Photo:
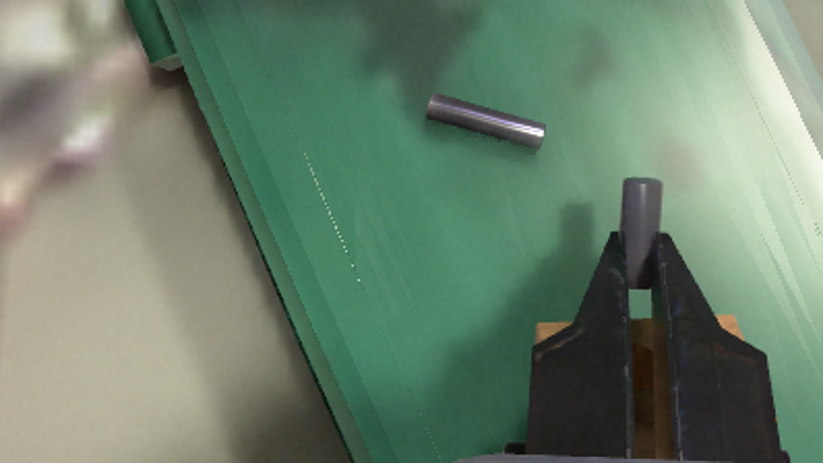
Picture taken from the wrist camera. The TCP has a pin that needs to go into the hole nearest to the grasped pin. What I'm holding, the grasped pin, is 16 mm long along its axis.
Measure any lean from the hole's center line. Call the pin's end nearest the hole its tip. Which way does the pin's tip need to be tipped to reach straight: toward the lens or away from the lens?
Away from the lens, by 18°.
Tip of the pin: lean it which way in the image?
Left
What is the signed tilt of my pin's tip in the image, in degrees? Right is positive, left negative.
2°
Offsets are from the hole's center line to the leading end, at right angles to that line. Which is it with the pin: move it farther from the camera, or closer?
Move it closer to the camera, 8.2 mm.
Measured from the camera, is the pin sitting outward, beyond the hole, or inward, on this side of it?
Outward
